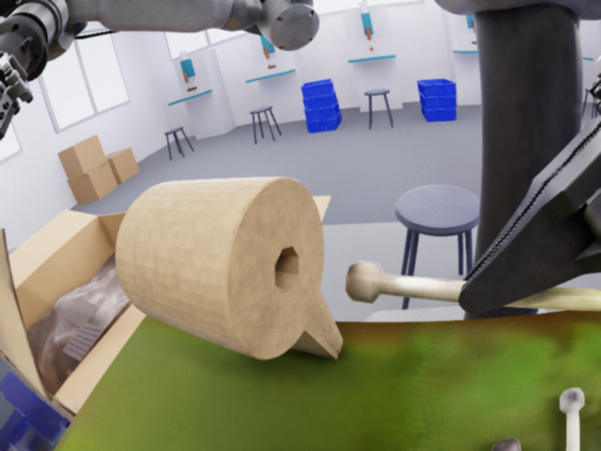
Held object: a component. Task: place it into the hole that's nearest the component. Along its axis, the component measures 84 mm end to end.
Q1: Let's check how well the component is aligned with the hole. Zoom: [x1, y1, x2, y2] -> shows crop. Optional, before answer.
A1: [170, 120, 480, 430]
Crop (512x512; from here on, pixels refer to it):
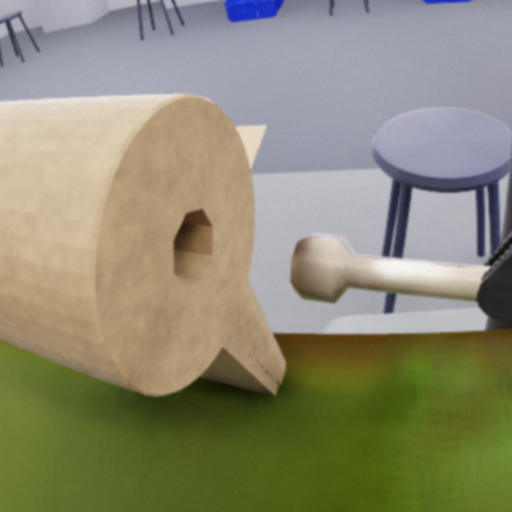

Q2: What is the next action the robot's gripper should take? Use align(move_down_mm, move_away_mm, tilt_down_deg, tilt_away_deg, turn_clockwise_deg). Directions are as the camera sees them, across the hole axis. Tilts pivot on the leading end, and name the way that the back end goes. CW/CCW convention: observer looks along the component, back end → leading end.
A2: align(-0.2, -0.1, 0, 1, 0)
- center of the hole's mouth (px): (194, 248)
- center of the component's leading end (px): (299, 264)
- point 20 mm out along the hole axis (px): (298, 263)
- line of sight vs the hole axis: 61°
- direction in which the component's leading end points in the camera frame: [-0.87, -0.05, 0.48]
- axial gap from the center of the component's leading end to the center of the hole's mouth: 20.2 mm
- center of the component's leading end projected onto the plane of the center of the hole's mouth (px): (194, 249)
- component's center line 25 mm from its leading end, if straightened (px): (450, 281)
